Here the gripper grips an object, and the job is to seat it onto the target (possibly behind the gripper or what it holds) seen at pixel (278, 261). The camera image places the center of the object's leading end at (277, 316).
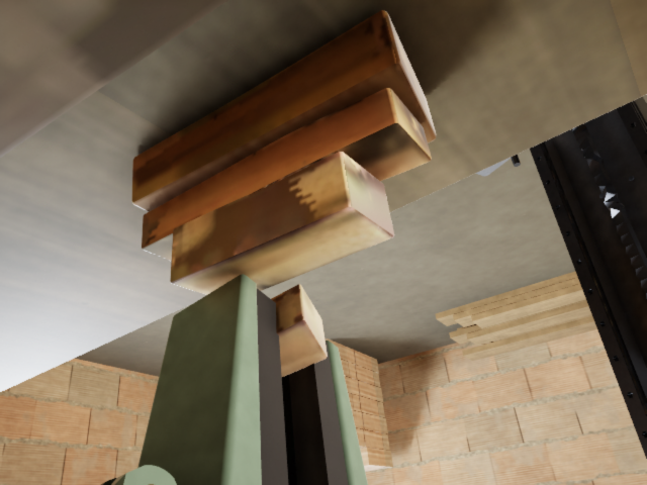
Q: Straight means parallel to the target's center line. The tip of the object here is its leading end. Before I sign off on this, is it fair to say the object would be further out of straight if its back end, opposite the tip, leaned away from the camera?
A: No
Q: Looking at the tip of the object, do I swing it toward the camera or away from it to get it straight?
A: Toward
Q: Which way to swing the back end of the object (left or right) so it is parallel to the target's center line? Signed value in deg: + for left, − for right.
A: 0.9
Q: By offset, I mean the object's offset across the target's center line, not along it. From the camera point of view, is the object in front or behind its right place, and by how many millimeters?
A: Behind, 21.4 mm
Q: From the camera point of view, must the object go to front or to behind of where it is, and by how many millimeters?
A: To front, 21.4 mm
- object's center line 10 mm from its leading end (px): (280, 349)
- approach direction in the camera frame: [-0.10, -0.86, 0.49]
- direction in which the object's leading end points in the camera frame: [-0.12, -0.66, 0.74]
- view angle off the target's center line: 62.2°
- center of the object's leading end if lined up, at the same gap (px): (279, 277)
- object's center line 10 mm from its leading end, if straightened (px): (280, 355)
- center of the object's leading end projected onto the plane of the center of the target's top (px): (277, 301)
